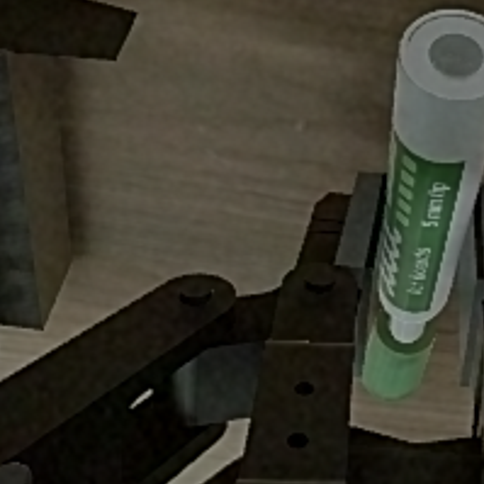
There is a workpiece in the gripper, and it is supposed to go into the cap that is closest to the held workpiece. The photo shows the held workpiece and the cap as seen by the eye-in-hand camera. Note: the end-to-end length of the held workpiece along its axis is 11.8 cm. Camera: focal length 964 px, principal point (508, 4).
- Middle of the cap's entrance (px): (406, 325)
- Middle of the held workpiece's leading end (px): (401, 339)
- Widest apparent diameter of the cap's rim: 38 px
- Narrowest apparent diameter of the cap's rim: 33 px
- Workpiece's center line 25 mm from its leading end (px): (408, 297)
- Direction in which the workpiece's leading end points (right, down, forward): [-0.15, 0.64, 0.75]
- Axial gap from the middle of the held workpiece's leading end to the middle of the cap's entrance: 2.3 mm
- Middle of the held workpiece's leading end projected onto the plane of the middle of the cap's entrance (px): (399, 344)
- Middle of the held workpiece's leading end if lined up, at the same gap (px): (407, 320)
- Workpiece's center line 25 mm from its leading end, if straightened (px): (420, 283)
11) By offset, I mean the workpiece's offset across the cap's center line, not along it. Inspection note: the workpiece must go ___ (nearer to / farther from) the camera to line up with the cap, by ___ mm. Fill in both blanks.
Farther from, 5.5 mm
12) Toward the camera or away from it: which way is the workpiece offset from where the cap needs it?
Toward
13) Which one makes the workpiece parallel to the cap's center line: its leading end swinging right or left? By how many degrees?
Left, 3°
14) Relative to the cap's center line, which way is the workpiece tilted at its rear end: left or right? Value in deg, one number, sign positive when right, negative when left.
-3
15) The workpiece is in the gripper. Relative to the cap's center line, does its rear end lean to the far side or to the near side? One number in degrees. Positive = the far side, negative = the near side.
-10
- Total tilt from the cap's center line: 11°
